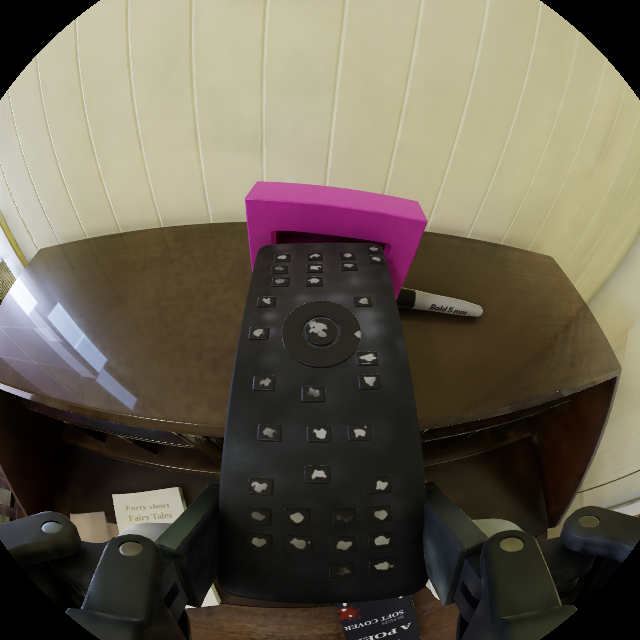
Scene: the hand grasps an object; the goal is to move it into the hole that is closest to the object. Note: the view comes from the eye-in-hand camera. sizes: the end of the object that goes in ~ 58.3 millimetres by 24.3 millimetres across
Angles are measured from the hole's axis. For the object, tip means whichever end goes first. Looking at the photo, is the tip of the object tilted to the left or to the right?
To the left.
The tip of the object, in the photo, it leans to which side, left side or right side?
left
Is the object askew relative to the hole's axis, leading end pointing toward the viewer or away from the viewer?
toward
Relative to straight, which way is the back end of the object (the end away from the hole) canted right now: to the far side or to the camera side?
Far side
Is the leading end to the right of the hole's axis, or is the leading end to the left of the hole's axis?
left
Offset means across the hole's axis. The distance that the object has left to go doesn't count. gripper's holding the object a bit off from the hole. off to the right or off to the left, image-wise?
to the left
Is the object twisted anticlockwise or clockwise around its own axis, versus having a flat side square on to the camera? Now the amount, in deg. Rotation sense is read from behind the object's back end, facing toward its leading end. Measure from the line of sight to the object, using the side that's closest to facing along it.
0 degrees
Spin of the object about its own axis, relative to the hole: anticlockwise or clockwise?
anticlockwise
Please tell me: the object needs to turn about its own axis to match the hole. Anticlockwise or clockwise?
clockwise
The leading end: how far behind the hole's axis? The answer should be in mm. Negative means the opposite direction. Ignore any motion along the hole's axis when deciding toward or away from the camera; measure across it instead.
-0.7
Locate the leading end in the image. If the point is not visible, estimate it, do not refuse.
(320, 259)
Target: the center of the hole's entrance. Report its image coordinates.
(329, 255)
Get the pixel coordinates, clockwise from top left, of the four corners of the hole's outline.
(270, 229), (392, 244), (380, 281), (272, 268)
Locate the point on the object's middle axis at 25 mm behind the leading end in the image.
(321, 298)
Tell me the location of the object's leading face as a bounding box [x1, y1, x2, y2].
[262, 242, 378, 276]
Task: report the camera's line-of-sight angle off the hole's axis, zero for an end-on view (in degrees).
37 degrees
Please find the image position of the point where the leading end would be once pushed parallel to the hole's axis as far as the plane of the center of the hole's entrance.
(321, 253)
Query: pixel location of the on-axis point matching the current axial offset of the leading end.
(328, 261)
